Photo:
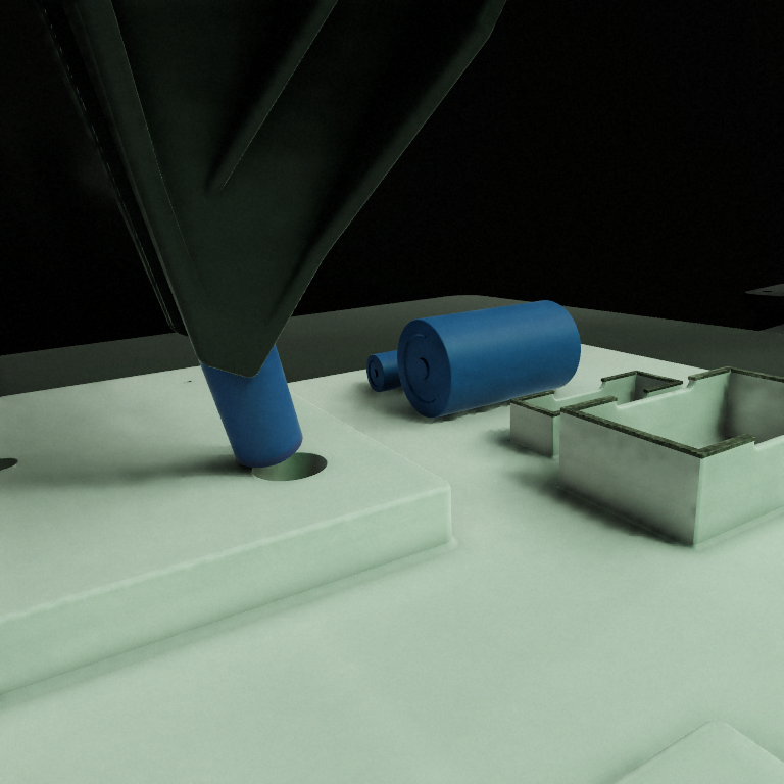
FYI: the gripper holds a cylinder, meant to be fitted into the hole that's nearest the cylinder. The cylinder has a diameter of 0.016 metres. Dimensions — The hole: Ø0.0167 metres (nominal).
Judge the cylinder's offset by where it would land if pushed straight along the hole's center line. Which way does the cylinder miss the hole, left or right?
left

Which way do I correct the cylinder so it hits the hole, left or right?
right

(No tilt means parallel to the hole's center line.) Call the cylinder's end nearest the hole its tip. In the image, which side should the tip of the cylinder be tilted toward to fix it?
Left

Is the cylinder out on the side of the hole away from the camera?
Yes

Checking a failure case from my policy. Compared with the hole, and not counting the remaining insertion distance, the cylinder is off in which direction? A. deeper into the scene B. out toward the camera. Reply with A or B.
A

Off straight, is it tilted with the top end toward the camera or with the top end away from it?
Top toward

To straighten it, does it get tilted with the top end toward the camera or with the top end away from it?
Top away

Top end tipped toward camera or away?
toward
